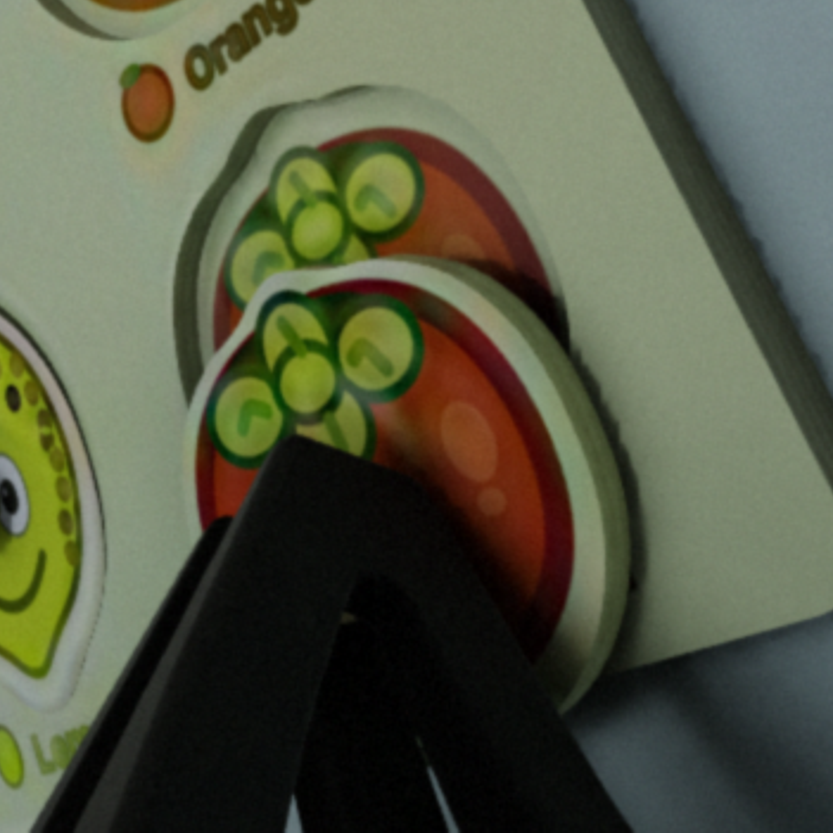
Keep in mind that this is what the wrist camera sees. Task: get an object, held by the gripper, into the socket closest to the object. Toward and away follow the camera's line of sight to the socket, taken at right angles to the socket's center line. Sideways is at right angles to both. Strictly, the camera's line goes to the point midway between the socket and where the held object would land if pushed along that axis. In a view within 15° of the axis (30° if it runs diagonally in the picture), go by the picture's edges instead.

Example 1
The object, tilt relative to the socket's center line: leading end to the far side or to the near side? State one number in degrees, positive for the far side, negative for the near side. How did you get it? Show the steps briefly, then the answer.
Leading end at (388, 500)
10 mm back along its center line: (317, 526)
If it were straight, that would be at (316, 525)
The difference has a component of 0.6 px to the near side
At about 7.36 px/mm, that's 0.6 / 7.36 = 0.1 mm
Its rear end leans asin(0.1 / 10) = 1° that way, so its leading end points to the far side
Answer: 1

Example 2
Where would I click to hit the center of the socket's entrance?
(347, 336)

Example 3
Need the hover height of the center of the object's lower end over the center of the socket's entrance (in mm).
2.1 mm

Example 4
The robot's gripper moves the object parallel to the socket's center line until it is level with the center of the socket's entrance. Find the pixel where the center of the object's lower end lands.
(402, 495)
